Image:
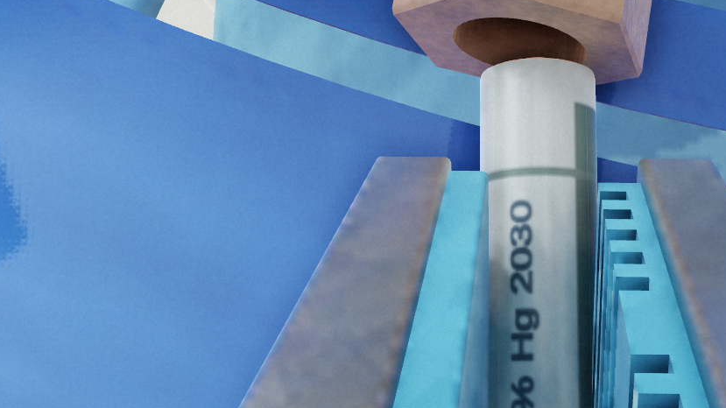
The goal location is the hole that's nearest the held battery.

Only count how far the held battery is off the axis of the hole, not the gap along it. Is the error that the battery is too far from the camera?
Yes
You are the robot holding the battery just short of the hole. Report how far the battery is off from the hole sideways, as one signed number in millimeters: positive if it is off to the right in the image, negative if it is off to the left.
+2 mm
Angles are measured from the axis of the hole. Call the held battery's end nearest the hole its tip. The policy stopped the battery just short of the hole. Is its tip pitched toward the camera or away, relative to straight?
Its tip is pitched toward the camera.
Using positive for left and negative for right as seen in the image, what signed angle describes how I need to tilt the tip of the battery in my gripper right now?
-9°
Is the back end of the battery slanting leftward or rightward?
It slants rightward.
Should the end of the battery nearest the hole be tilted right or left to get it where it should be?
right
